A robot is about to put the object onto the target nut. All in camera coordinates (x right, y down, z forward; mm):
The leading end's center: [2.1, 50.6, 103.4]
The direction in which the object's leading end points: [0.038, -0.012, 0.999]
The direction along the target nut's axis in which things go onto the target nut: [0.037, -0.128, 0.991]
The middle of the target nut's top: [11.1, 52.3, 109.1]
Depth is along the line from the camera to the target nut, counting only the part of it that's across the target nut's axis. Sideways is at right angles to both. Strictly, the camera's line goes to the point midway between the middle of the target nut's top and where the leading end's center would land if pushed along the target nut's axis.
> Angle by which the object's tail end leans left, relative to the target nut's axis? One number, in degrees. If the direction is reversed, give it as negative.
-0.2

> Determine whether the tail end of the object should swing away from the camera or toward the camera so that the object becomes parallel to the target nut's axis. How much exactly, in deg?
6.7 degrees away

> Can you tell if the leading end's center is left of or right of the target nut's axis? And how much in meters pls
0.009 m left

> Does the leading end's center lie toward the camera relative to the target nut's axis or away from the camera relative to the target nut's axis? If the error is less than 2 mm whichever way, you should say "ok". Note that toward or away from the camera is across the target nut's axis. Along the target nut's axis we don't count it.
Toward
